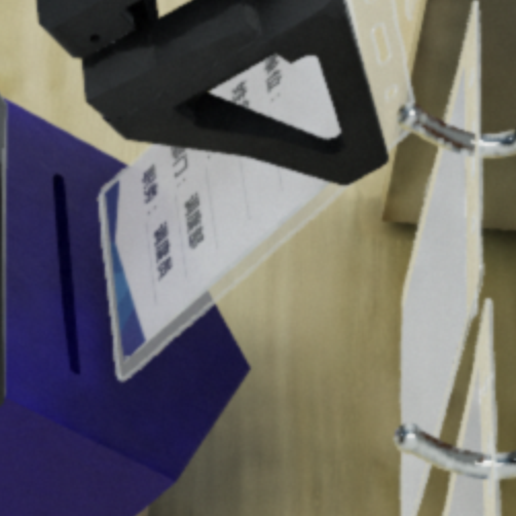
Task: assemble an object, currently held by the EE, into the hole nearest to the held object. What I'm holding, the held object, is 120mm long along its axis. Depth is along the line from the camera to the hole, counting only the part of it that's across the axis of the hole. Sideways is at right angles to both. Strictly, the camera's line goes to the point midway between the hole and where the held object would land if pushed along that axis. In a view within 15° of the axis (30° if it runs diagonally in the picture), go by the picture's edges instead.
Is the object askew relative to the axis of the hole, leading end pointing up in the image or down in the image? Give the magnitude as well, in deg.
up, 1°
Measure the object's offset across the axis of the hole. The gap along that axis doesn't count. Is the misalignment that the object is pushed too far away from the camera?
No
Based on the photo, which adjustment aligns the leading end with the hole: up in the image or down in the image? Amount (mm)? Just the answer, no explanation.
up, 11 mm
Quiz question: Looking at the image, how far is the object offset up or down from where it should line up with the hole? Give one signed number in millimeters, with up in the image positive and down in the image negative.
-11 mm
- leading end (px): (106, 287)
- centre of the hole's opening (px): (65, 270)
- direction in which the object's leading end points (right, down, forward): [-0.67, 0.60, 0.43]
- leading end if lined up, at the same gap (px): (97, 241)
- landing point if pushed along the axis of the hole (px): (74, 316)
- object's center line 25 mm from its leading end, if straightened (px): (164, 235)
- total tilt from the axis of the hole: 1°
